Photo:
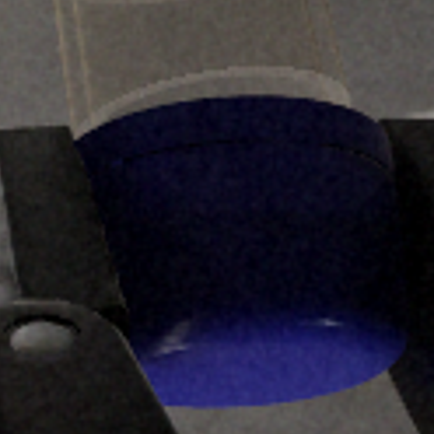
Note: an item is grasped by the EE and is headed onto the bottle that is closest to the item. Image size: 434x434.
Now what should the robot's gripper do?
Tilt the item's rear end 4 degrees to the right, pivoting on its leading end. Shift the item 2 mm nearer to the camera. Then slide it straight on.
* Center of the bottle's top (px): (211, 125)
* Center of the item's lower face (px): (220, 157)
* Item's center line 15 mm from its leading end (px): (238, 320)
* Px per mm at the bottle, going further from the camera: 4.1
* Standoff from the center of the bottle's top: 2 mm
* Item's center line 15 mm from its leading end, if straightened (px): (251, 318)
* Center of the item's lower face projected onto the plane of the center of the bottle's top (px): (215, 132)
